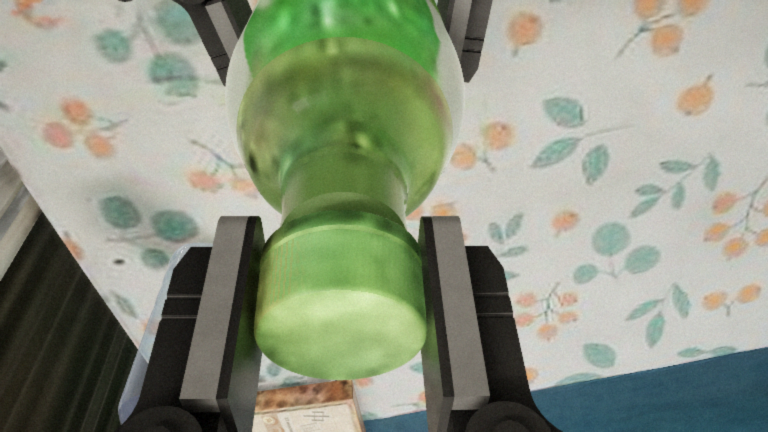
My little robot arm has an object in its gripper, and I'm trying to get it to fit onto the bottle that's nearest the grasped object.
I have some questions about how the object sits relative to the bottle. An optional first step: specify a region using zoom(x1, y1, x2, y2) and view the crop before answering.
zoom(220, 160, 450, 390)
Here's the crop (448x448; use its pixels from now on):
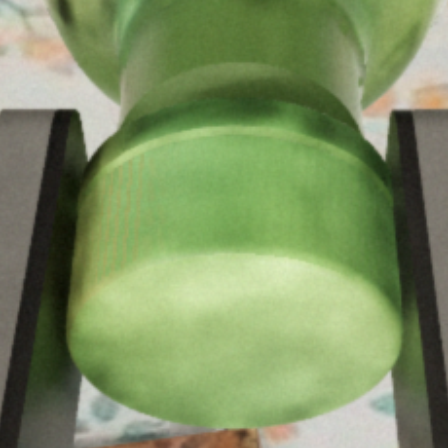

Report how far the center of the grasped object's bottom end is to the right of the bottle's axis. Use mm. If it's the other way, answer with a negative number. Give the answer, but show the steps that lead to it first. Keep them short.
Leading end at (238, 201), bottle at (240, 165)
Gap along the axis ≈ 5.1 mm
Pushed straight on, it lands at (239, 167)
Its miss has a component of 1.1 px to the left
Scale that way ≈ 10.02 px/mm
Offset = 1.1 / 10.02 = 0.1 mm
Answer: -0.1

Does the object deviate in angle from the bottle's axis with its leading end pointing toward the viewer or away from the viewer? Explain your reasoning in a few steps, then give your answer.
Leading end at (238, 201)
10 mm back along its center line: (237, 288)
If it were straight, that would be at (235, 275)
The difference has a component of 14.3 px away from the viewer
At about 7.82 px/mm, that's 14.3 / 7.82 = 1.8 mm
Its back end leans asin(1.8 / 10) = 10° that way, so its leading end points toward the viewer
Answer: Toward

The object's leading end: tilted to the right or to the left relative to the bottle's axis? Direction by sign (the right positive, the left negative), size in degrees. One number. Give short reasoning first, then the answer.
Leading end at (238, 201)
10 mm back along its center line: (237, 288)
If it were straight, that would be at (235, 275)
The difference has a component of 1.5 px to the right
At about 11.01 px/mm, that's 1.5 / 11.01 = 0.1 mm
Its back end leans asin(0.1 / 10) = 1° that way, so its leading end points to the left
Answer: -1

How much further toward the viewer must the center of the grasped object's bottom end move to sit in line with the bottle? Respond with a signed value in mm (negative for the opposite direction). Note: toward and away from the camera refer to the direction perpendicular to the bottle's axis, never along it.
0.3
